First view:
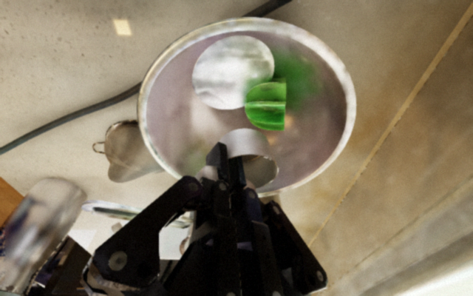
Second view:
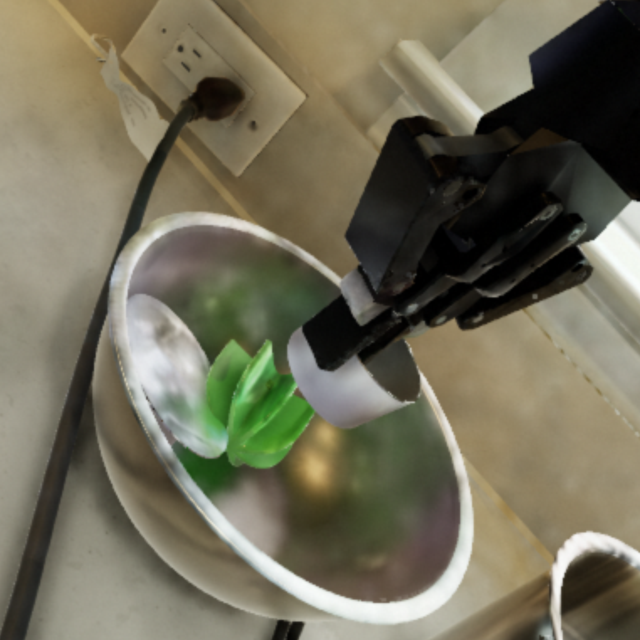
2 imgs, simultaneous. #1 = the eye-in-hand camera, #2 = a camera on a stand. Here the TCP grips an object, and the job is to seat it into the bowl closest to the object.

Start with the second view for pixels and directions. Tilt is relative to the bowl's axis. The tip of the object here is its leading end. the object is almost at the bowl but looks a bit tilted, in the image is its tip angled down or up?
its tip is angled up.
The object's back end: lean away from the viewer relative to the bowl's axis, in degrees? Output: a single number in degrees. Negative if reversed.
4
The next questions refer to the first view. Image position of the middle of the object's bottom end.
x=243, y=145
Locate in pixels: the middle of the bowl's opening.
x=245, y=139
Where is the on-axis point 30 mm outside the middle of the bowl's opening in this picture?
x=246, y=162
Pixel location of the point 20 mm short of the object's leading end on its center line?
x=245, y=163
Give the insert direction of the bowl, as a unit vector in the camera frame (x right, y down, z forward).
[0.00, -0.67, 0.74]
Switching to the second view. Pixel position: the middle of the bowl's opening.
x=310, y=387
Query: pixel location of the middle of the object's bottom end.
x=322, y=379
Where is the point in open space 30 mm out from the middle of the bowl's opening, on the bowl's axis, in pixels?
x=358, y=347
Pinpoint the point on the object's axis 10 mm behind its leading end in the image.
x=341, y=368
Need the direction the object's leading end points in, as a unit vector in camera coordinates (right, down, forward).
[-0.74, 0.54, 0.41]
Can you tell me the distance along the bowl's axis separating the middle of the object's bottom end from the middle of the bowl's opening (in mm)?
8.3
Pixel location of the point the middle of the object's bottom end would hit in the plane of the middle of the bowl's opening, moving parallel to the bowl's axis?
x=310, y=390
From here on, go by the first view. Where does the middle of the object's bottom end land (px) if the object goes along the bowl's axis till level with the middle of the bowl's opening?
x=243, y=140
